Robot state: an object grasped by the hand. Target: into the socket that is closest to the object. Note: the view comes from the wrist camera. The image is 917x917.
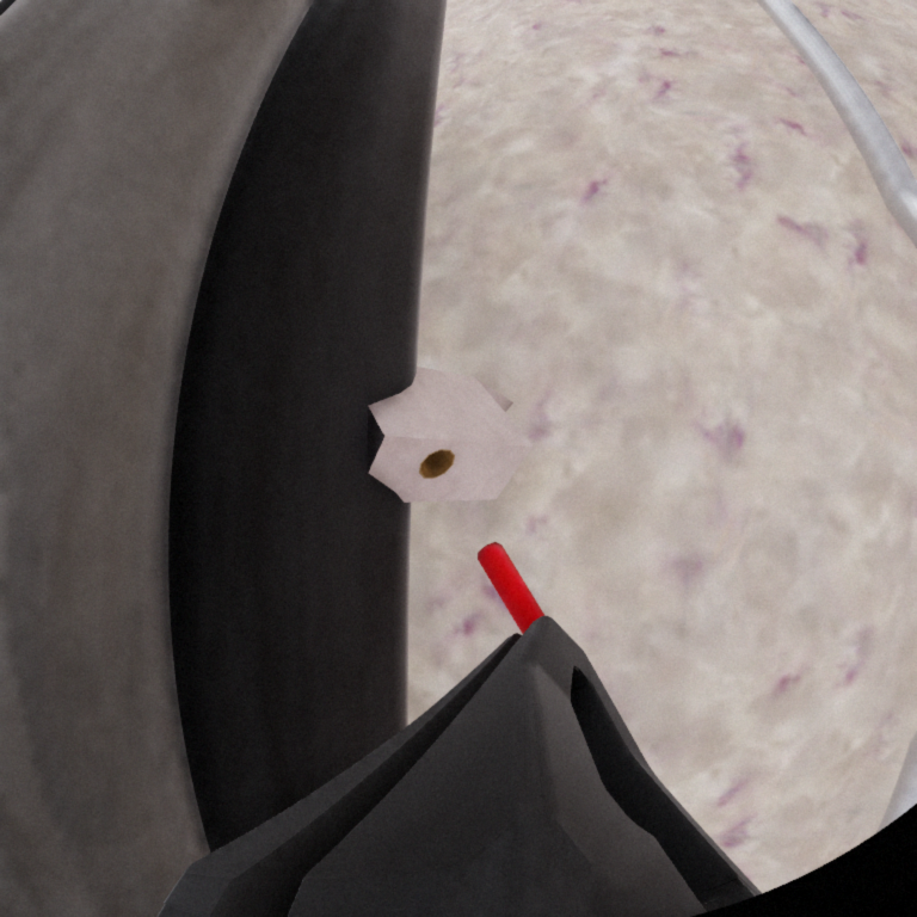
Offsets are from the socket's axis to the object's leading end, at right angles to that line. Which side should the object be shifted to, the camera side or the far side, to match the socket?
The camera side, 2.9 mm.
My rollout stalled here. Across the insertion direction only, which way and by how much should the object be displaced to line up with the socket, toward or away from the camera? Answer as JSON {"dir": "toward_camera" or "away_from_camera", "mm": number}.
{"dir": "toward_camera", "mm": 2.9}
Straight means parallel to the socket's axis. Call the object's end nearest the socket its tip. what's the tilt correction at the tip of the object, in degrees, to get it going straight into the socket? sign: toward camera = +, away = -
-19°
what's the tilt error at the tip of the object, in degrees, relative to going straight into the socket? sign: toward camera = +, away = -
+19°
